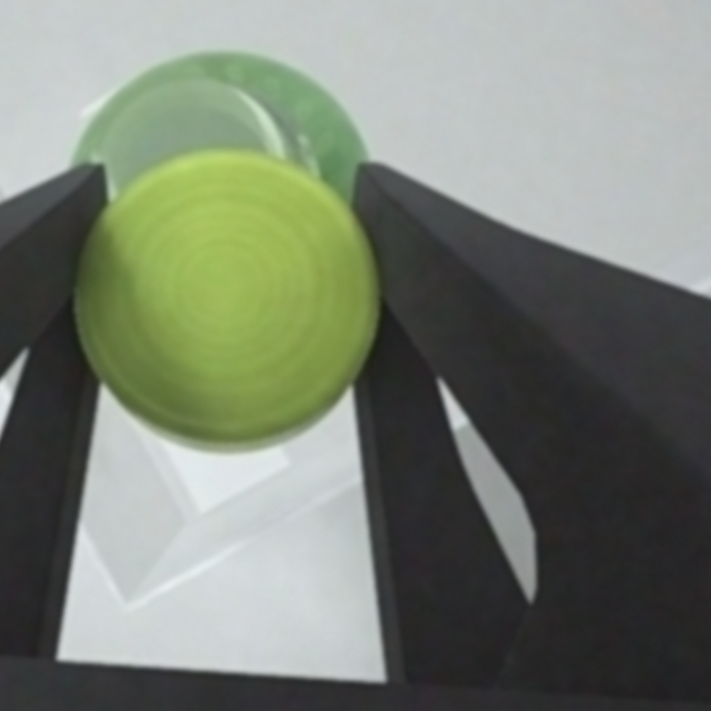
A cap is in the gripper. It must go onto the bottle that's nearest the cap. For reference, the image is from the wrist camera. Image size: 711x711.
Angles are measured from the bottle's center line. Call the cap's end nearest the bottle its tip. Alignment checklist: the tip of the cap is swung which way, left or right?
left
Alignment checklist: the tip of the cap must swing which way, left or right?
right
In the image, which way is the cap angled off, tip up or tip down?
Tip down
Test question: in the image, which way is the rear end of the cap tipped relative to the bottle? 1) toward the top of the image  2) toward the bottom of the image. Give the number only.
1
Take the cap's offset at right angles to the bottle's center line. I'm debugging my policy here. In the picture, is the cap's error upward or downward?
Downward
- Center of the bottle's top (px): x=177, y=161
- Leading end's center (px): x=225, y=313
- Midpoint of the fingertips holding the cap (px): x=228, y=210
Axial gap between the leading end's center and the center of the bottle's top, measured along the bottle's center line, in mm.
Can't tell exactly from nearly end-on: about 25 to 38 mm. A look from the side would settle it.
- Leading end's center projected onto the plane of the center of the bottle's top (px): x=246, y=318
